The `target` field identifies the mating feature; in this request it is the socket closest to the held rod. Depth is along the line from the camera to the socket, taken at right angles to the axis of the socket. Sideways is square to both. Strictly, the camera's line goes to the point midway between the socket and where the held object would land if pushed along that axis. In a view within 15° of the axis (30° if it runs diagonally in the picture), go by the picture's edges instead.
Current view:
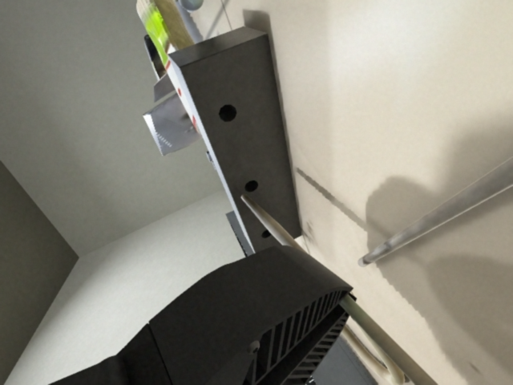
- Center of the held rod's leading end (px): (243, 196)
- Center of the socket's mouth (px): (251, 186)
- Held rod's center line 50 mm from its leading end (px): (289, 243)
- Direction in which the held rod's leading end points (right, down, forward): [-0.47, -0.44, 0.77]
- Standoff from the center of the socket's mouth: 3.6 mm
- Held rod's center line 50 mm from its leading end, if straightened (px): (281, 255)
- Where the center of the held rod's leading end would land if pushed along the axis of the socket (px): (241, 193)
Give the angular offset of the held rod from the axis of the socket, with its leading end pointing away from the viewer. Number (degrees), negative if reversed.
+5.1
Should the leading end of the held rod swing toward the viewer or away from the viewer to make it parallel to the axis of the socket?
Toward
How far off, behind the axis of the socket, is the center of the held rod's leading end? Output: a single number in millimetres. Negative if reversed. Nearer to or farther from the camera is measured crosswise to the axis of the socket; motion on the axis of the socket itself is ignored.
+0.3
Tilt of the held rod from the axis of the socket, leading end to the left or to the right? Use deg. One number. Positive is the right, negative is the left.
-7.2
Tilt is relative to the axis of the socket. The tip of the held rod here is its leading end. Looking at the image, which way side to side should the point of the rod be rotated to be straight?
Right
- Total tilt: 8.8°
